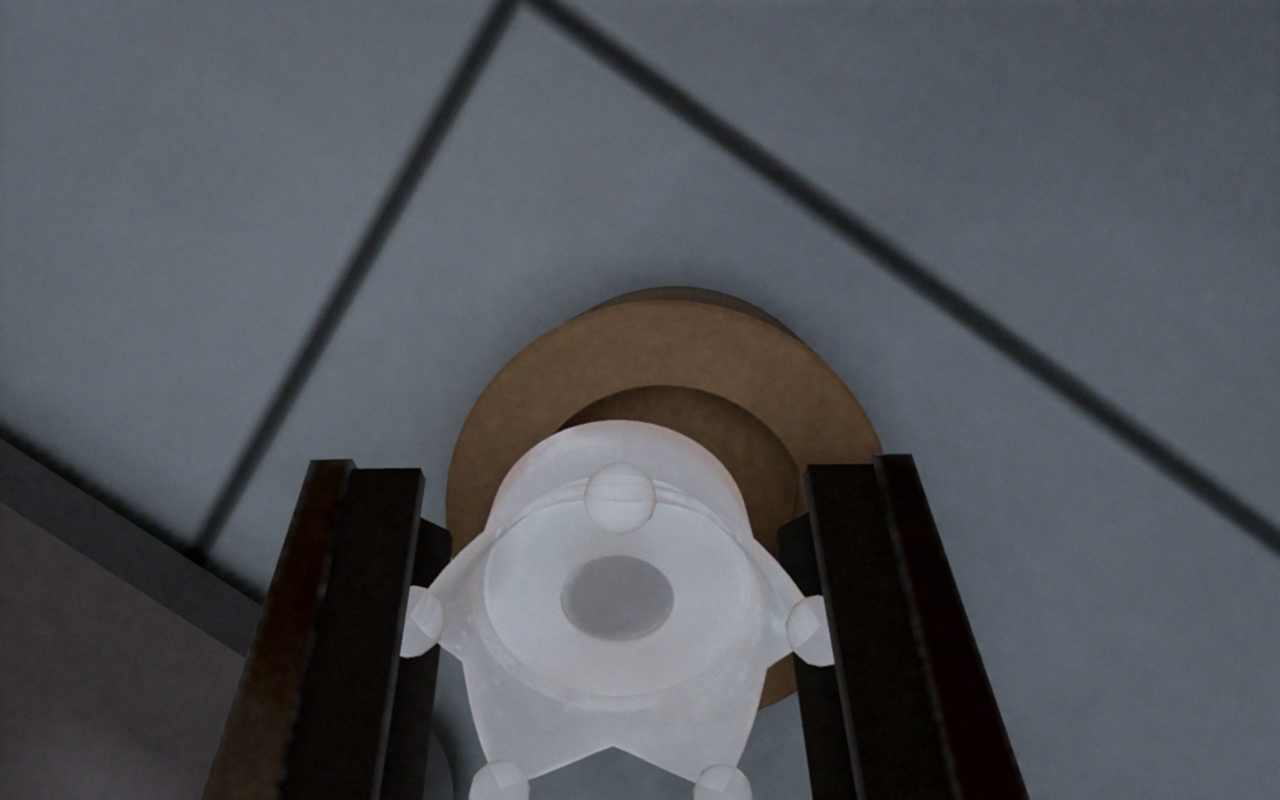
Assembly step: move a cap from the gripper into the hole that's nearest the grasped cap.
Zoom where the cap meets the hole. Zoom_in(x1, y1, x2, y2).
zoom_in(310, 120, 970, 780)
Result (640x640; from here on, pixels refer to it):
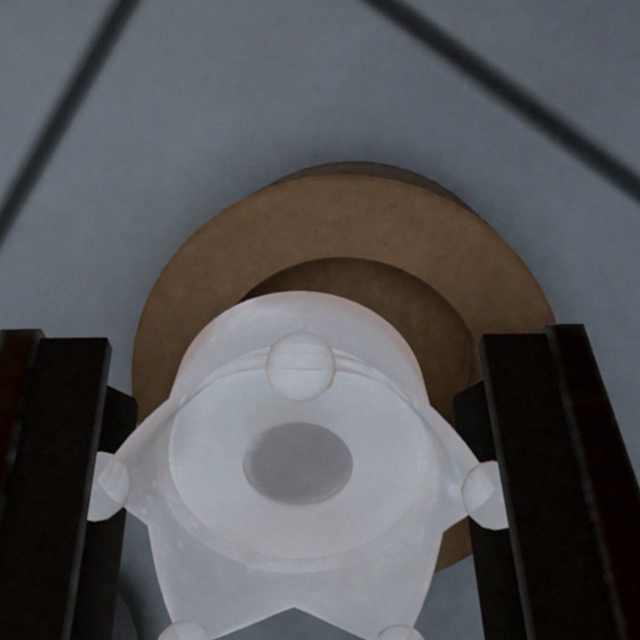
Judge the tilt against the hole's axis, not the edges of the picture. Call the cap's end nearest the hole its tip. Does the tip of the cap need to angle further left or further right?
Further right
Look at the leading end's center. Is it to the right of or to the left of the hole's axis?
Left
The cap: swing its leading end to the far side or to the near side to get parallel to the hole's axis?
Far side
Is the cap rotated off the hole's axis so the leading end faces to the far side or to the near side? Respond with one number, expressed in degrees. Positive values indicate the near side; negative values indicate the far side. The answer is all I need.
11
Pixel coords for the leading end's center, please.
x=299, y=403
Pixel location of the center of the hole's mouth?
x=343, y=394
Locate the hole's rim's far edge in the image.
x=315, y=518
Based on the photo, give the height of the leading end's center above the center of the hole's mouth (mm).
5.0 mm
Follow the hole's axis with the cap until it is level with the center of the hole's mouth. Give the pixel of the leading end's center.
x=303, y=391
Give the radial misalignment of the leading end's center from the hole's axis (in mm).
6.5 mm
